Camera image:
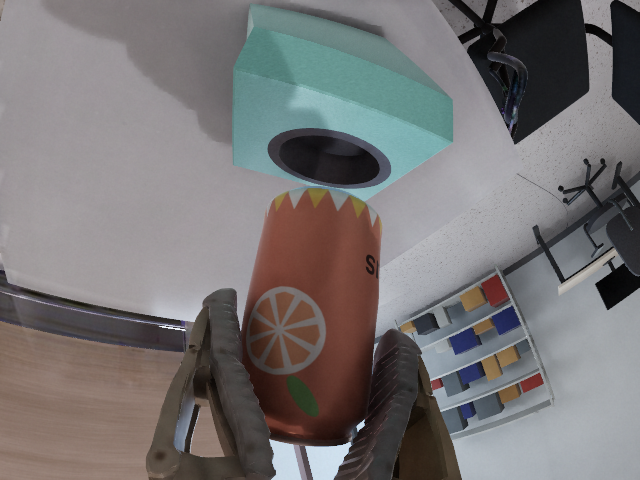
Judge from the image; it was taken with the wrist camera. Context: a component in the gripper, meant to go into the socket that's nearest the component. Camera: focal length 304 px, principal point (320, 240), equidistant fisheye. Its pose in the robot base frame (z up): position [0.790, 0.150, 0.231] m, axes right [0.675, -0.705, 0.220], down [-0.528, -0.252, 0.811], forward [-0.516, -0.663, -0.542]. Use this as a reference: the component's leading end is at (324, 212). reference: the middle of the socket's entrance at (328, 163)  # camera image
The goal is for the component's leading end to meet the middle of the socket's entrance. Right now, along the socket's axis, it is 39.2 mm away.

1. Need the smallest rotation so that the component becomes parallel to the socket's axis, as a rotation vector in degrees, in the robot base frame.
[5, -11, 3]
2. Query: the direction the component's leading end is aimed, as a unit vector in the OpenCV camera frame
[0.13, -0.90, 0.41]
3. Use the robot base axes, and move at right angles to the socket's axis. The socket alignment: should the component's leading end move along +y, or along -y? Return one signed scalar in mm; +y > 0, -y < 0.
-7.6
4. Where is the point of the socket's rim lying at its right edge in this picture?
(378, 174)
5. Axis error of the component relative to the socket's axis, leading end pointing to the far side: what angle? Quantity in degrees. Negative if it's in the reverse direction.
12
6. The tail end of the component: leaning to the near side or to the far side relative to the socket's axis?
near side
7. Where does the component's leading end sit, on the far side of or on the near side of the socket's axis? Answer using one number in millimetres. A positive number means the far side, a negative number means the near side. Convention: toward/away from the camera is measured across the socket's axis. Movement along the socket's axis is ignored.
-15.4
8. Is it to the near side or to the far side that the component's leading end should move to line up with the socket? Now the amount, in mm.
15.4 mm to the far side
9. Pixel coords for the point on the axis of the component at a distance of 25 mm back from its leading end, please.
(318, 251)
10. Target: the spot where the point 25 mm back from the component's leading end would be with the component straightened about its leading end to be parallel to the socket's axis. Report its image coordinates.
(316, 254)
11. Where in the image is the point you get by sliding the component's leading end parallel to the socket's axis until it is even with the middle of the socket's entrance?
(336, 153)
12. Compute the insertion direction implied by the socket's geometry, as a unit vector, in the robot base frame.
[0.53, -0.03, -0.85]
